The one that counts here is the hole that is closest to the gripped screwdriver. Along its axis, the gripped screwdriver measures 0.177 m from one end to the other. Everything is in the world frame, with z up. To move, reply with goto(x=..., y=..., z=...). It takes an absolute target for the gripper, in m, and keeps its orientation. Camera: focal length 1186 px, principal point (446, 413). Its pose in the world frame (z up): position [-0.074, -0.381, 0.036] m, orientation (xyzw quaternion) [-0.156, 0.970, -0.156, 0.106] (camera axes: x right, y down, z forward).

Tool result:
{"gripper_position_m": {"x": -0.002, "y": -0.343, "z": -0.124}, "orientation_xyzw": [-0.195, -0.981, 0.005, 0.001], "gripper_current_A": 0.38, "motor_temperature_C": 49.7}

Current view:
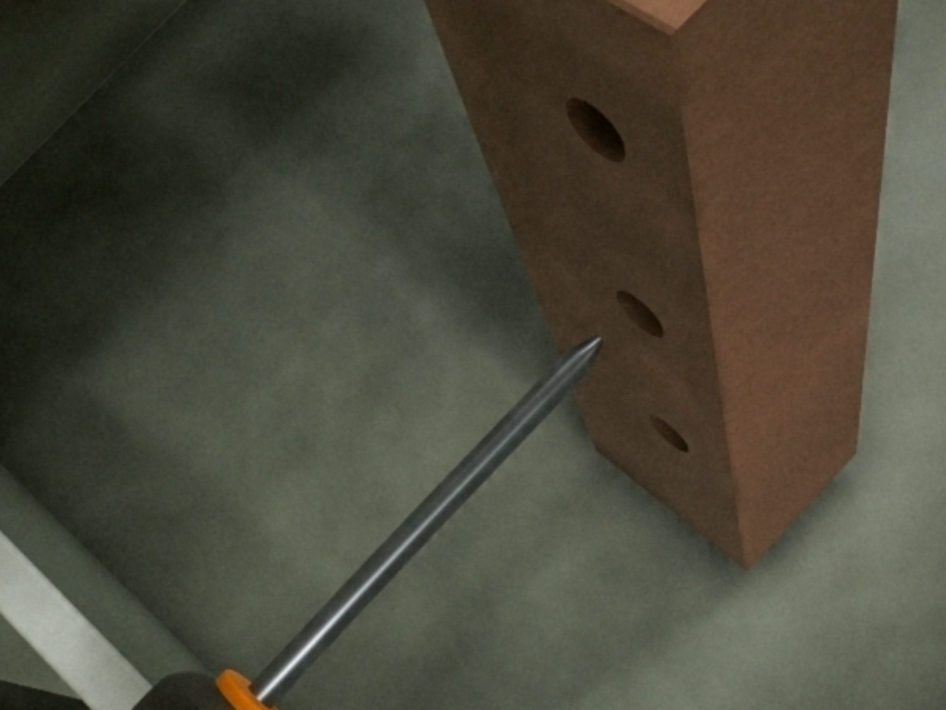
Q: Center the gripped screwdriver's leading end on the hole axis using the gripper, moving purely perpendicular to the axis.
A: goto(x=-0.003, y=-0.343, z=-0.127)
